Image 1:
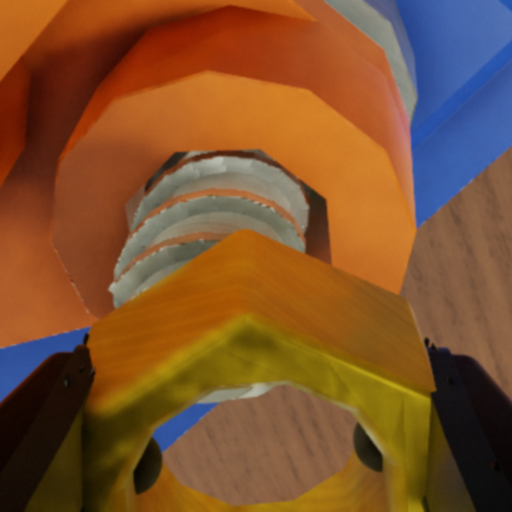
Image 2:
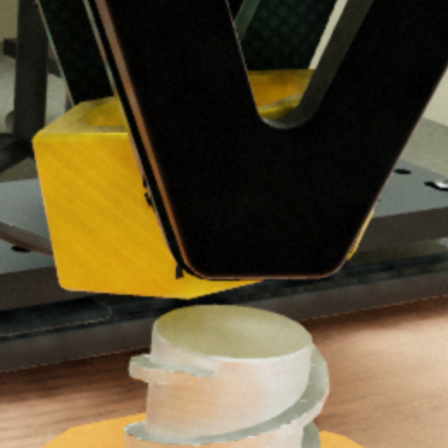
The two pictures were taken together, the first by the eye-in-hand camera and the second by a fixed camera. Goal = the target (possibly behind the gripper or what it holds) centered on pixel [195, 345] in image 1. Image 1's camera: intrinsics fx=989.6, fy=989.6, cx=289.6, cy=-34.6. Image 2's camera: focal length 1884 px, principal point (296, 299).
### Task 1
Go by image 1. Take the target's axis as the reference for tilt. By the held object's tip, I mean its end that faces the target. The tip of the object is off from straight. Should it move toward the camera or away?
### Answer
toward
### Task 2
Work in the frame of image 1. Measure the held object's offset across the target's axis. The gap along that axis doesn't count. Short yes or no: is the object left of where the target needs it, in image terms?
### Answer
No
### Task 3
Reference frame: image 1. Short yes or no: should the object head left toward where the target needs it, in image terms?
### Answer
Yes
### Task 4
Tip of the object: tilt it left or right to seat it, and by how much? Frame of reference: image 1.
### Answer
Right by 5°
